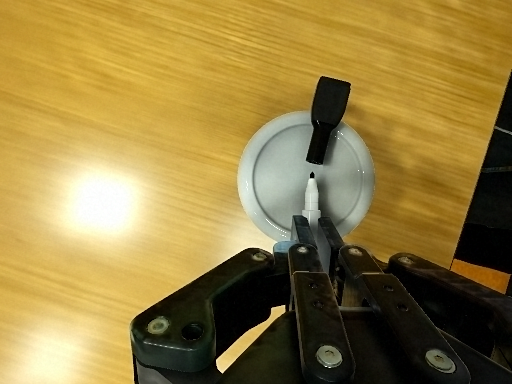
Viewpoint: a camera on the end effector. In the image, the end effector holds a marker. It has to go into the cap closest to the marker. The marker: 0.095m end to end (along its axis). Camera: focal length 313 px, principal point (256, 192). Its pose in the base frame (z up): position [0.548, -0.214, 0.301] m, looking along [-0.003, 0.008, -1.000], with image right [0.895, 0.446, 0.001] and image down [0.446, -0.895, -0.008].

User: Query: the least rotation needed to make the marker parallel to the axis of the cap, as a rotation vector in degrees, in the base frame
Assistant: [2, 1, -13]
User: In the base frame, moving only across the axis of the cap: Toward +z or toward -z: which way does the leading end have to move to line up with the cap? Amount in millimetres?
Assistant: Hard to tell from this view: probably between 8.0 mm -z and 4.0 mm +z. A closer look or another angle would help.
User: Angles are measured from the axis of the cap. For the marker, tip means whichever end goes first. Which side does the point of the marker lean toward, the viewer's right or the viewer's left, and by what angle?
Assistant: The viewer's left, 13°
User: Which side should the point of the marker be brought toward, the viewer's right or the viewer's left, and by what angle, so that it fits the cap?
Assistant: The viewer's right, 13°
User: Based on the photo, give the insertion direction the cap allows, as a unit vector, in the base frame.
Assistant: [-0.21, 0.98, 0.01]
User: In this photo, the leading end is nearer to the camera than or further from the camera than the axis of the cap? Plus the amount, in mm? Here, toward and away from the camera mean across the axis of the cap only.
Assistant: Hard to tell from this view: somewhere between 17.0 mm nearer and 1.0 mm further. I'd look again from closer, or from another side.
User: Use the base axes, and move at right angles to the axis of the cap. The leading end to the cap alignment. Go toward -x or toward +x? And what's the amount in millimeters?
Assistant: +x, 0.5 mm
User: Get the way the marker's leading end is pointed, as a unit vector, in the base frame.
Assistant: [-0.42, 0.91, -0.03]
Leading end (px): (312, 171)
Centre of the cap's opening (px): (314, 162)
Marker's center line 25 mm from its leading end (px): (311, 217)
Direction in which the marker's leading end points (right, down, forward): [0.03, -1.00, 0.04]
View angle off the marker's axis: 84 degrees
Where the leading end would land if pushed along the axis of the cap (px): (314, 161)
